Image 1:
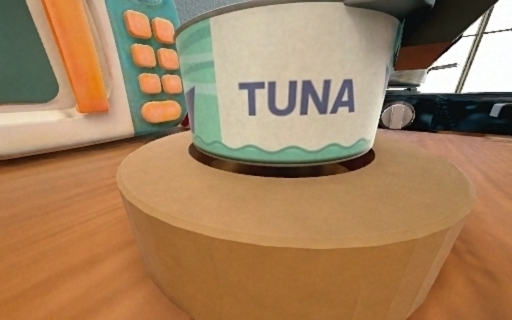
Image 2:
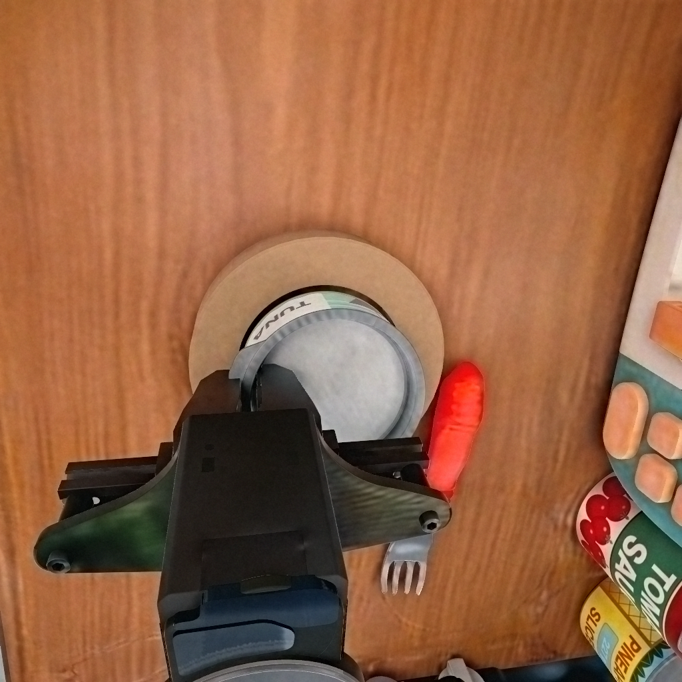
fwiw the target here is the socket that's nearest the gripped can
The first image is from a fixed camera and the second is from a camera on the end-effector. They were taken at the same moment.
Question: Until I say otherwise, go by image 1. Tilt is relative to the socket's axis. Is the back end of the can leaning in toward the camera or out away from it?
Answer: toward
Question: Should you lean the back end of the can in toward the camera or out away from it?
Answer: away
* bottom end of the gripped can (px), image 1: [277, 135]
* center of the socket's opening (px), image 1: [276, 141]
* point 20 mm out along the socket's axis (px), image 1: [278, 89]
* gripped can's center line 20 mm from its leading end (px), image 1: [278, 81]
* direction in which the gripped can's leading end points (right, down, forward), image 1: [0.04, 0.92, 0.38]
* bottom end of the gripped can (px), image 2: [321, 368]
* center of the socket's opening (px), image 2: [322, 366]
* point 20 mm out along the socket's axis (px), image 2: [329, 386]
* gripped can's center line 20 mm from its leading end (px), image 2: [330, 387]
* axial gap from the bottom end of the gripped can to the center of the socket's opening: 2.4 mm
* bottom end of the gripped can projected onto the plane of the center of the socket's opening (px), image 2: [320, 366]
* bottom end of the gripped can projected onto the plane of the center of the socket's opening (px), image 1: [277, 141]
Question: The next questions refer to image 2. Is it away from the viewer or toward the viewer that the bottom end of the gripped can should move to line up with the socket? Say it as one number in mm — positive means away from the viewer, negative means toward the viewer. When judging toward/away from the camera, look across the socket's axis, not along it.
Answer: +0.1
